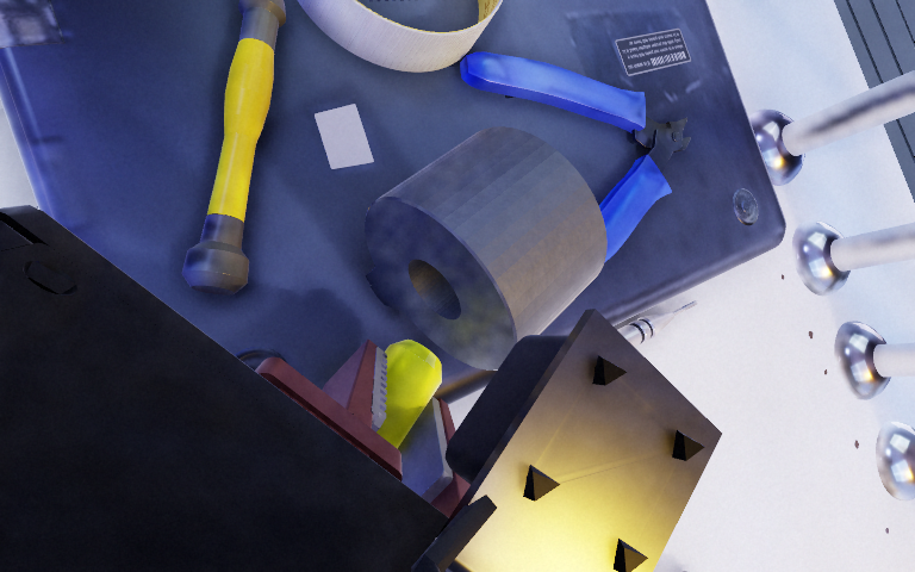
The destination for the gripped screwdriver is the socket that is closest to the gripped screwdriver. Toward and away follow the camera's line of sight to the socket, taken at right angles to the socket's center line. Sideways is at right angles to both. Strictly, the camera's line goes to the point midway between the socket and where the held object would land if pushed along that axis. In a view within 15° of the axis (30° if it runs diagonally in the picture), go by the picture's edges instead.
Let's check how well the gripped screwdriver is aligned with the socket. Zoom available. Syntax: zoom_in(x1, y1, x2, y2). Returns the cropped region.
zoom_in(310, 270, 560, 520)
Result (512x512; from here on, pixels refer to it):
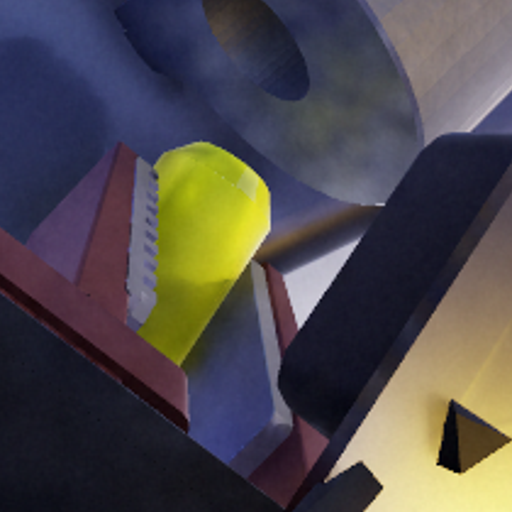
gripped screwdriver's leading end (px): (231, 169)
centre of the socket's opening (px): (253, 40)
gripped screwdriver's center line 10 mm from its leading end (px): (192, 225)
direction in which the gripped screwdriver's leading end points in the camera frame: [0.52, -0.74, 0.41]
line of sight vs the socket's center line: 65°

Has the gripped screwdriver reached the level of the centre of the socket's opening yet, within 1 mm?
no
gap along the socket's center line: 9.6 mm
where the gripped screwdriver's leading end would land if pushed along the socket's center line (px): (277, 128)

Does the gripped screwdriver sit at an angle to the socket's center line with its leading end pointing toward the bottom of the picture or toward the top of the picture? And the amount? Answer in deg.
up, 13°

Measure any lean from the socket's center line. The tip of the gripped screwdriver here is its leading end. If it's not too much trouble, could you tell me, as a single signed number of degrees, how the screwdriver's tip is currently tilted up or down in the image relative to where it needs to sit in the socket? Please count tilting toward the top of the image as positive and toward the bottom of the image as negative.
+13°

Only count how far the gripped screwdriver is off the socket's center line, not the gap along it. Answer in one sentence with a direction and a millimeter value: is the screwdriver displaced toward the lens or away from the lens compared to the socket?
It is displaced 13.9 mm away from the lens.

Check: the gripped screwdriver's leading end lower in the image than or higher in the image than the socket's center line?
lower

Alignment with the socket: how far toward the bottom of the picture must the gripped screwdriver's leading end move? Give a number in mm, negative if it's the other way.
-11.7
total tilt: 13°
